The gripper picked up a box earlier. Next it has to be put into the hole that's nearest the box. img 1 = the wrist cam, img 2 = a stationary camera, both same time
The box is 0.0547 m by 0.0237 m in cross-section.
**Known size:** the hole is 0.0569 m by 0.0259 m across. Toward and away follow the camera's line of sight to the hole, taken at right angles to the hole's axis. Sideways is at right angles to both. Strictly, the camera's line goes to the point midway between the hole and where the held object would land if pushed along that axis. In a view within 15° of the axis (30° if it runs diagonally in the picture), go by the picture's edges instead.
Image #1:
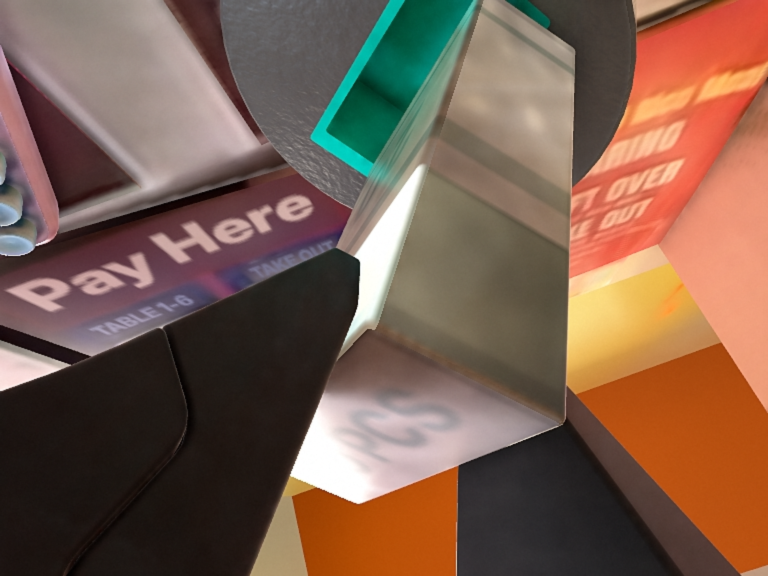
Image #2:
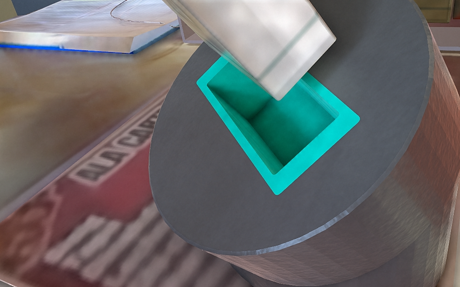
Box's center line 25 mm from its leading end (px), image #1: [439, 180]
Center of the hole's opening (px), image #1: [409, 90]
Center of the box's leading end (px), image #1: [458, 118]
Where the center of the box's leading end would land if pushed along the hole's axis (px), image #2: [277, 59]
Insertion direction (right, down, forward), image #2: [0.59, 0.46, 0.67]
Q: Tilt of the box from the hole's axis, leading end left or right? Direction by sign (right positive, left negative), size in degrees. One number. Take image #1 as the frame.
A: -1
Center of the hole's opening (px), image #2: [262, 97]
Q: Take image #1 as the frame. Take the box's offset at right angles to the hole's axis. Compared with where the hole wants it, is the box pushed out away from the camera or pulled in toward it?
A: Pulled in
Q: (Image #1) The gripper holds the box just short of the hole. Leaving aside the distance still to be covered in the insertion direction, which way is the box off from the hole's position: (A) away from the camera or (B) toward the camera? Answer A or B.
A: B
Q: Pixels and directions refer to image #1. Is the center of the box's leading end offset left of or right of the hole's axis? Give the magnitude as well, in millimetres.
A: 14 mm right
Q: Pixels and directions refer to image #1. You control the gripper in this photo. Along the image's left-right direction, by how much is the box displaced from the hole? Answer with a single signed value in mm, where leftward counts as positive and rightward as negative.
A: -14 mm
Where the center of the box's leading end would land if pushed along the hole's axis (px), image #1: [465, 96]
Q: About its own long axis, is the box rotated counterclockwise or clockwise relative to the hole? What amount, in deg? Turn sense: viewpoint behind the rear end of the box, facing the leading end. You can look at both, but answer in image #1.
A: 5° counterclockwise
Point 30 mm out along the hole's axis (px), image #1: [375, 163]
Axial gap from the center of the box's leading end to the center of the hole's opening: 10 mm
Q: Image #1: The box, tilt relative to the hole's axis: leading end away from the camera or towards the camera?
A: Away
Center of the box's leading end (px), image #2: [263, 43]
